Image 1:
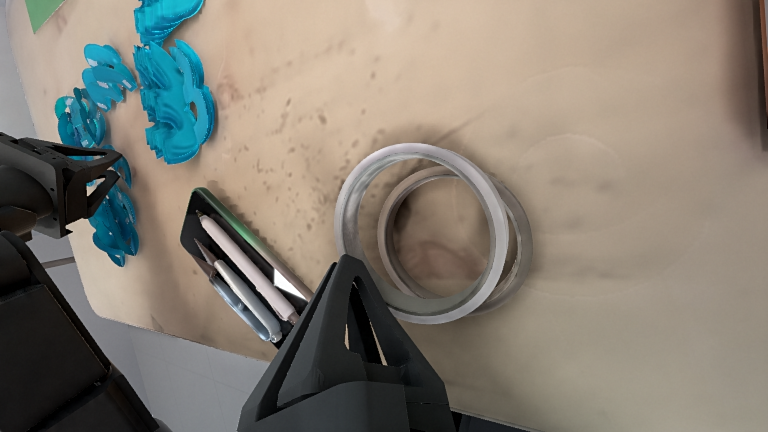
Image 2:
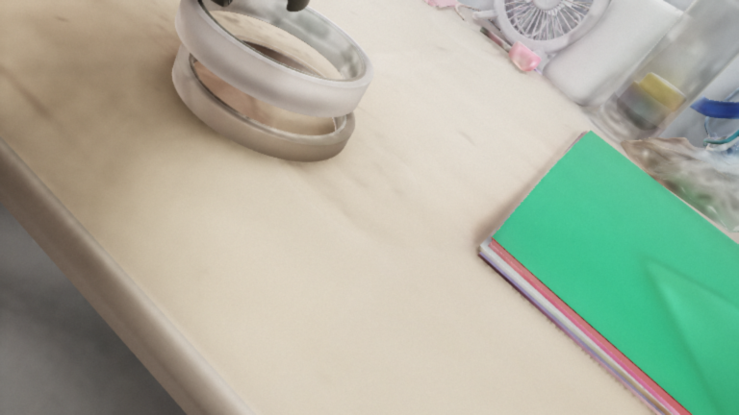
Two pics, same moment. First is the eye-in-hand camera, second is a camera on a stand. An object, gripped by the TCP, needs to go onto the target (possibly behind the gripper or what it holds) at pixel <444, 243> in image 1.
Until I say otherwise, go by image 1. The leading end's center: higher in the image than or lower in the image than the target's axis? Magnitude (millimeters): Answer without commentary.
7 mm higher
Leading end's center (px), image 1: [417, 230]
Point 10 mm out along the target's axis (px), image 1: [439, 248]
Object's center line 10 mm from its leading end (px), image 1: [410, 234]
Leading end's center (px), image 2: [273, 57]
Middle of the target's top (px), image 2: [273, 84]
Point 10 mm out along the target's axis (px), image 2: [281, 66]
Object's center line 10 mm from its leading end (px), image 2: [281, 39]
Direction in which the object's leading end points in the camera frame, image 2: [-0.47, 0.71, 0.53]
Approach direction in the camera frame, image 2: [-0.46, 0.70, 0.54]
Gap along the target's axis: 6 mm
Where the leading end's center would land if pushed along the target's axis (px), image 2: [269, 67]
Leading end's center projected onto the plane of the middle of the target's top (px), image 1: [421, 228]
